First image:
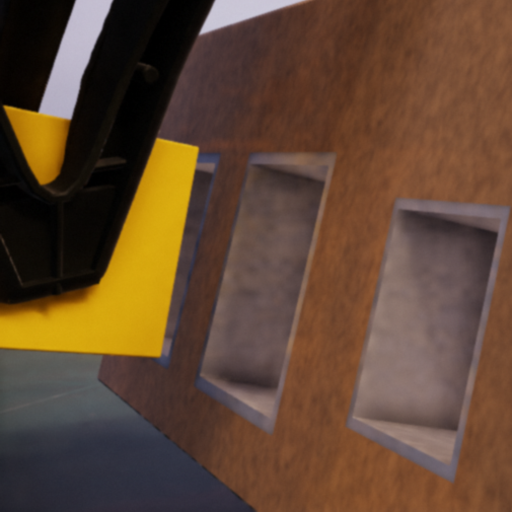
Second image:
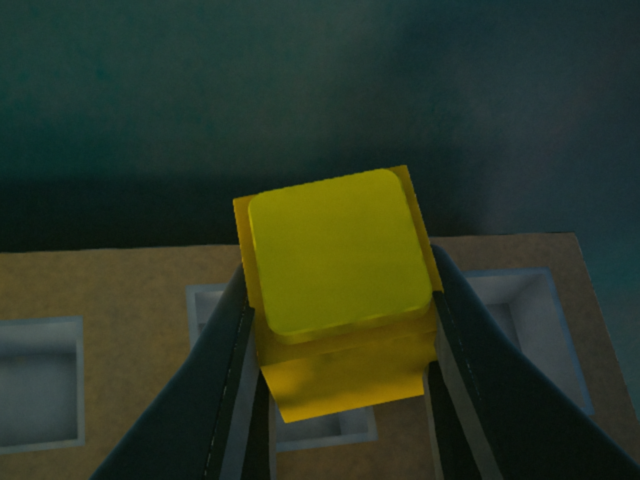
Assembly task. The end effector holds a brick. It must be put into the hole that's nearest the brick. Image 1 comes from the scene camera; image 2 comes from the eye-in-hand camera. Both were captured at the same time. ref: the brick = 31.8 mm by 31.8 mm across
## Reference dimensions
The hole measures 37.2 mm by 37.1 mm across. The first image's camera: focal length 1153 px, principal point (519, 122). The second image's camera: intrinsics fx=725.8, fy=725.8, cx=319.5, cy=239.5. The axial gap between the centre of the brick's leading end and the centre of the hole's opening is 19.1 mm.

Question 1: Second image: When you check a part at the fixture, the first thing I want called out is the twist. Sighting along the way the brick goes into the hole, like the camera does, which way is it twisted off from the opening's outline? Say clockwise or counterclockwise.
counterclockwise
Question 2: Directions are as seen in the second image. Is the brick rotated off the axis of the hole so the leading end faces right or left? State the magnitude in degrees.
right, 17.0°
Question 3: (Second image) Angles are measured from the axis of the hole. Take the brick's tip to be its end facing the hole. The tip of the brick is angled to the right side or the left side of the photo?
It is angled to the right side.
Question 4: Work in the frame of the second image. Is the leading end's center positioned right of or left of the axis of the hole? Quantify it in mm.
right, 10.6 mm
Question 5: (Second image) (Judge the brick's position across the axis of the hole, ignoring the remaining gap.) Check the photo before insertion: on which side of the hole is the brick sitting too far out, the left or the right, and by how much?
The right, 10.6 mm
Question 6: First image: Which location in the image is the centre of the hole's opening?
(259, 278)
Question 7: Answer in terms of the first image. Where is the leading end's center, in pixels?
(126, 242)
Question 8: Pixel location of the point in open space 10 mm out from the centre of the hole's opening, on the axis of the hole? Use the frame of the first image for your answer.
(198, 266)
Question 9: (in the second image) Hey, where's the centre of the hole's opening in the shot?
(280, 361)
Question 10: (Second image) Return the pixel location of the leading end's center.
(344, 336)
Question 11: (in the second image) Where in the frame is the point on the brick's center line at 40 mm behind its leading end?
(337, 255)
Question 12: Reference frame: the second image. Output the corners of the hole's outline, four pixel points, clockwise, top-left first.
(194, 292), (342, 284), (368, 432), (208, 450)
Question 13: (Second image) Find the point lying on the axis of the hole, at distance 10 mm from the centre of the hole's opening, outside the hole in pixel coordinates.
(288, 347)
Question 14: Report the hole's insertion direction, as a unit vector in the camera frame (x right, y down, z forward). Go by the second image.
[-0.23, 0.45, 0.86]
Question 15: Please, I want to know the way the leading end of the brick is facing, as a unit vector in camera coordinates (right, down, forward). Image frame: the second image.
[0.06, 0.45, 0.89]
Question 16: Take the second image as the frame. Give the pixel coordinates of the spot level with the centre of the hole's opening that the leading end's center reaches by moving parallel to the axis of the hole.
(323, 362)
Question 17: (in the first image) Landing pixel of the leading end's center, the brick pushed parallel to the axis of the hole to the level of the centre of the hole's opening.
(241, 265)
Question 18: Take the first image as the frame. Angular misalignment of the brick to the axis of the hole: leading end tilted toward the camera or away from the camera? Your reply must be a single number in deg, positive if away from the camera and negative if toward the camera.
16.8
